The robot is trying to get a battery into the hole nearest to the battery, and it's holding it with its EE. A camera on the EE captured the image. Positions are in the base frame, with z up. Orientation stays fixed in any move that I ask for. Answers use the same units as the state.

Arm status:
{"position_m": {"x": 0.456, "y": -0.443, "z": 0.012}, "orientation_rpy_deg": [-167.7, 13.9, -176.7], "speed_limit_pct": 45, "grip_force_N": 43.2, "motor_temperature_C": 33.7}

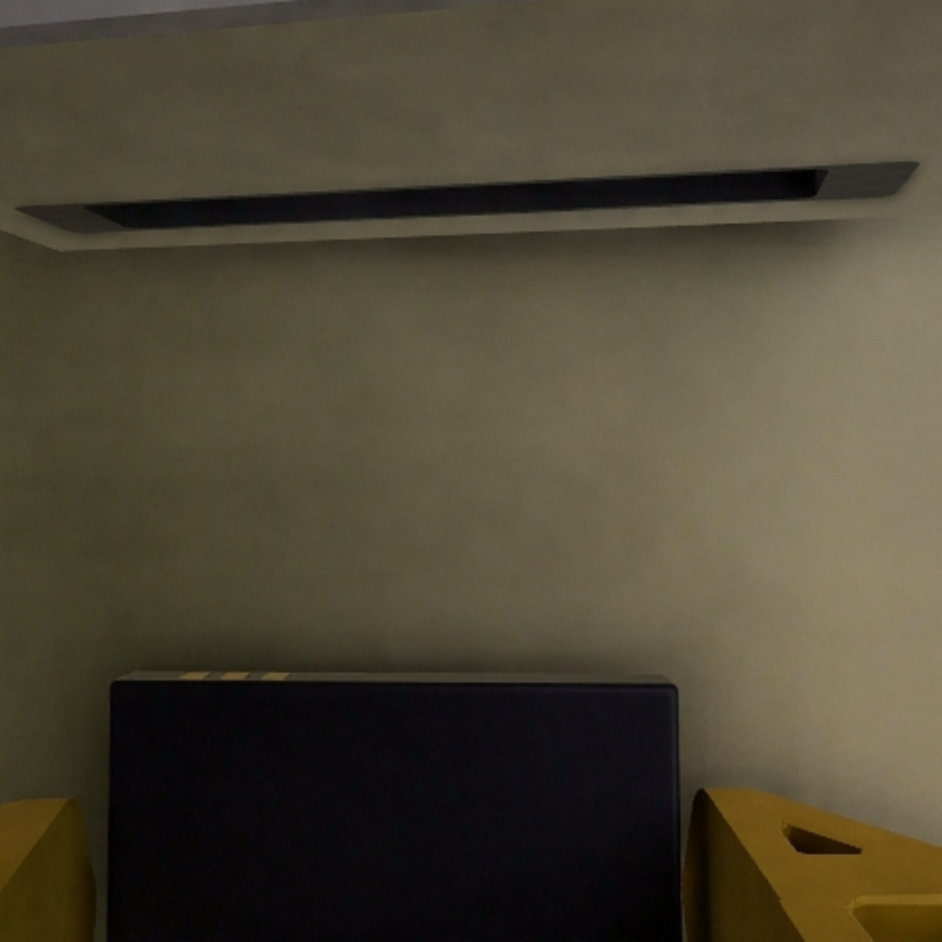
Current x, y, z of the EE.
{"x": 0.456, "y": -0.443, "z": 0.012}

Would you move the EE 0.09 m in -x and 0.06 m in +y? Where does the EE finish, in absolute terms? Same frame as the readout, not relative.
{"x": 0.366, "y": -0.383, "z": 0.012}
